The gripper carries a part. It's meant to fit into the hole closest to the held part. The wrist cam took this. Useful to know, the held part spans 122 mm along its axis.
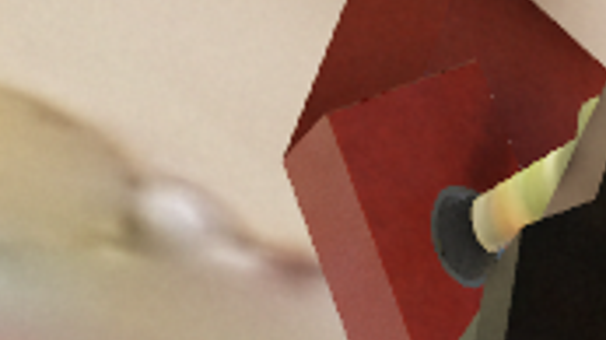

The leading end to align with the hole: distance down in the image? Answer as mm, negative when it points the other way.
1.1

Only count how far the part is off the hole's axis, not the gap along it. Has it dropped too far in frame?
No

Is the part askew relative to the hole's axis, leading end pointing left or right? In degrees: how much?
1 degree left

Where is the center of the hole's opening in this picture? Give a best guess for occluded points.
(467, 235)

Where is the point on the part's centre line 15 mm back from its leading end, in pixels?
(518, 209)

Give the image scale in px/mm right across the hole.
8.6

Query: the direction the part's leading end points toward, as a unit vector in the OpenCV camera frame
[-0.34, 0.27, 0.90]

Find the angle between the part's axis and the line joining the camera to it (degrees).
14

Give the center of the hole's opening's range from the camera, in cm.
22.2 cm

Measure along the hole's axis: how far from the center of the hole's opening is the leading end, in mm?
Can't tell exactly when looking along the axis: about 0 to 5 mm. A side view would help.

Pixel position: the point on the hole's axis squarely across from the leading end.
(470, 233)

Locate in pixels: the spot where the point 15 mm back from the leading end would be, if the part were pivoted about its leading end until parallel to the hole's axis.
(516, 212)

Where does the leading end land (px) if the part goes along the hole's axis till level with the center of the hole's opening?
(484, 225)

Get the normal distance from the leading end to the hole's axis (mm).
2.2
